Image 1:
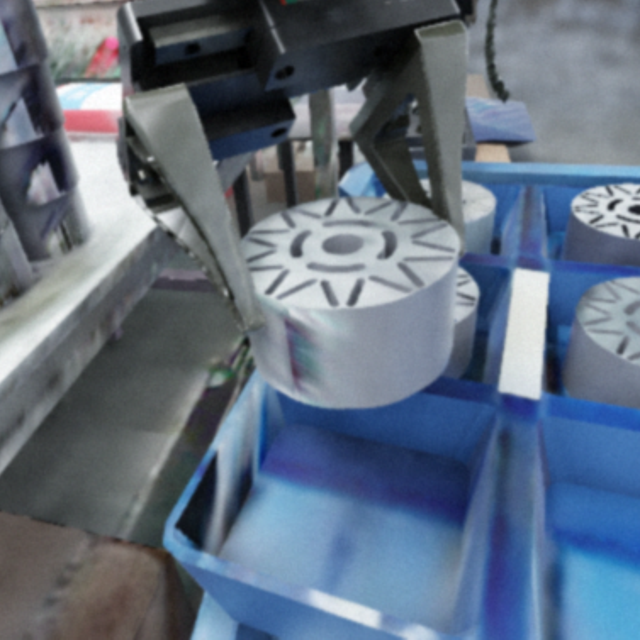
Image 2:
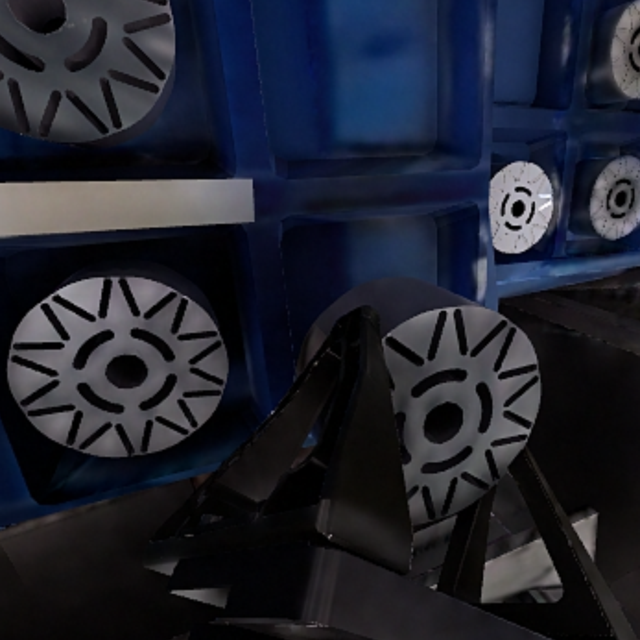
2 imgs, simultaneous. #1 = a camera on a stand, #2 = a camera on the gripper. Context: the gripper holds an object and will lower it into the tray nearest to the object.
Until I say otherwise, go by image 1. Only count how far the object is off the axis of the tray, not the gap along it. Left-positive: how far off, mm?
-4.1 mm
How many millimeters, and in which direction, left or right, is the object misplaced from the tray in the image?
4.1 mm, right
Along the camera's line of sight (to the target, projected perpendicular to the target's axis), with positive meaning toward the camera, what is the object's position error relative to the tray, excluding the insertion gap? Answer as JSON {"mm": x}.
{"mm": -22.4}
